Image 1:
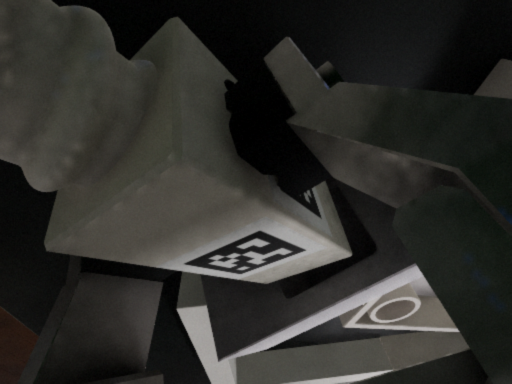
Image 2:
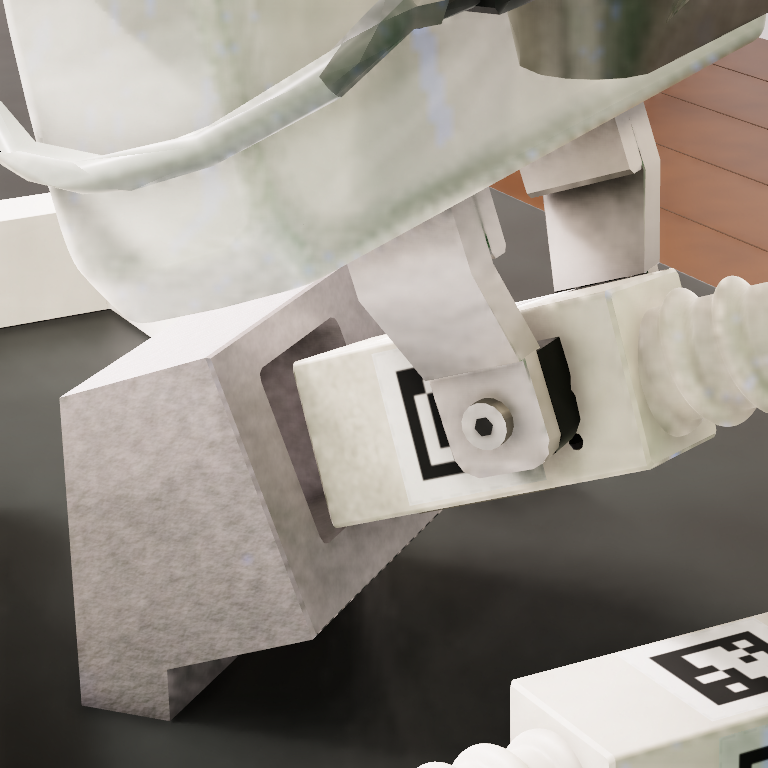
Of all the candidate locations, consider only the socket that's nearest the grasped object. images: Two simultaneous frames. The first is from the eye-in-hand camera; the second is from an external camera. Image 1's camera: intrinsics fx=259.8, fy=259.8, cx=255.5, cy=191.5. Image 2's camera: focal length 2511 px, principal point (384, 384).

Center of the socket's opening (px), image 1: (305, 230)
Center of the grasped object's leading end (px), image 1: (294, 226)
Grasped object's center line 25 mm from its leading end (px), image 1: (251, 203)
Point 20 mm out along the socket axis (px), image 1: (272, 217)
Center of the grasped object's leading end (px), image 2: (352, 430)
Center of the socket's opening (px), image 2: (329, 427)
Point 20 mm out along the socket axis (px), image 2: (426, 403)
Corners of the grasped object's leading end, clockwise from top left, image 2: (288, 363), (372, 337), (412, 494), (331, 529)
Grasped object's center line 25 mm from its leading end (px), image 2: (472, 405)
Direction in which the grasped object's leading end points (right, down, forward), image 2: [-0.84, 0.19, 0.51]
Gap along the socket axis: 3 mm
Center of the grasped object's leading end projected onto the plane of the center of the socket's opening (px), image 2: (337, 434)
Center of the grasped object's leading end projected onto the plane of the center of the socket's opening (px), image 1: (298, 228)
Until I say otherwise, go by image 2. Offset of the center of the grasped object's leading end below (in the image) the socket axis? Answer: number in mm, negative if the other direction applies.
+2
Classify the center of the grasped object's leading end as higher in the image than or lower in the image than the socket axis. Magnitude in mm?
2 mm lower
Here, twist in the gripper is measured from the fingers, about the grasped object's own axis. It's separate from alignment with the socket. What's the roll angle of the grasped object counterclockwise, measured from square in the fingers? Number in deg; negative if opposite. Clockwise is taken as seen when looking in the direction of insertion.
-8
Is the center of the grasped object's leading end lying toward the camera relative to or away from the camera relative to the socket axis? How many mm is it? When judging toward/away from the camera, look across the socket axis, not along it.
2 mm away
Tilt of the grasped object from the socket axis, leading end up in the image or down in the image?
Up
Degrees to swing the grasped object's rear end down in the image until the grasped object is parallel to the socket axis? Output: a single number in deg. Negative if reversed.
-2
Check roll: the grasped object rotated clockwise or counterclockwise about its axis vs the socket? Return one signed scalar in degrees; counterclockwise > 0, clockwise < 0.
-10
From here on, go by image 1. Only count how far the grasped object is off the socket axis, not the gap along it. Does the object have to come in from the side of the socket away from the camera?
Yes
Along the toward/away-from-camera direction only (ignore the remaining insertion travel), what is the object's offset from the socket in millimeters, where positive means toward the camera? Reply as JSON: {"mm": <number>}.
{"mm": -3}
